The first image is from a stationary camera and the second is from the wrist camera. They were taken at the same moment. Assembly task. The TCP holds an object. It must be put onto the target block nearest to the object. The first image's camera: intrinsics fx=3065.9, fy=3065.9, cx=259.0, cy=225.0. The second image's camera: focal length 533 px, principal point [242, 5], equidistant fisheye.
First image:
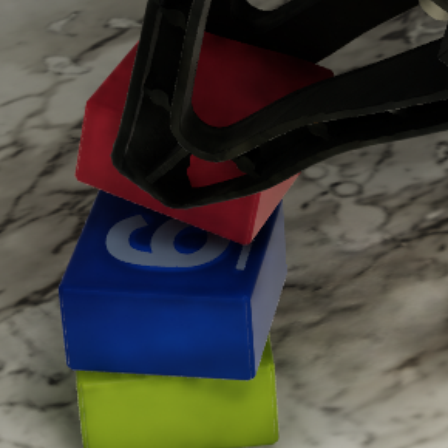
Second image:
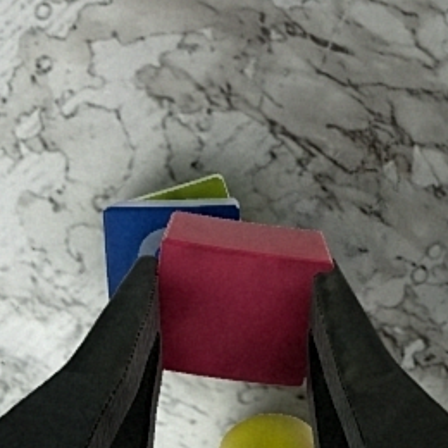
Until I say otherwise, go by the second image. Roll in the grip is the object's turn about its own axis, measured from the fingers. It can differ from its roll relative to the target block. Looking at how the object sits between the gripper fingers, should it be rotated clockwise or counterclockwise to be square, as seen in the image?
Counterclockwise
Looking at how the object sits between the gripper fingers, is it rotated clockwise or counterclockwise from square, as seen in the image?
Clockwise
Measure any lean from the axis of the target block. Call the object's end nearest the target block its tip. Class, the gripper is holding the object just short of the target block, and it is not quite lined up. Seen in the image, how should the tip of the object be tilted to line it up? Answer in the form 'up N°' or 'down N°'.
down 13°
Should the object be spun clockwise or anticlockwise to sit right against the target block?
anticlockwise
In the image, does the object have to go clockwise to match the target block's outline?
No.
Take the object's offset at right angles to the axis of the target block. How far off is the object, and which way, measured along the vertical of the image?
1.0 mm toward the bottom
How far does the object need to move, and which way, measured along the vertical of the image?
1.0 mm toward the top
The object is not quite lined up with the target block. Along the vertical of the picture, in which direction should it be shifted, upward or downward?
Upward
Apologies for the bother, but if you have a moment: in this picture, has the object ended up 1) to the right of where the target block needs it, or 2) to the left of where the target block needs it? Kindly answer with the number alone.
1
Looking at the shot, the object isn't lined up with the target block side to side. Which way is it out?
Right
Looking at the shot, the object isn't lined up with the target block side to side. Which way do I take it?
Left
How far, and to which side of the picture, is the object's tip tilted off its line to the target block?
2° to the right
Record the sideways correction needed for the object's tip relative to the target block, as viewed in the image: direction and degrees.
Left, 2°
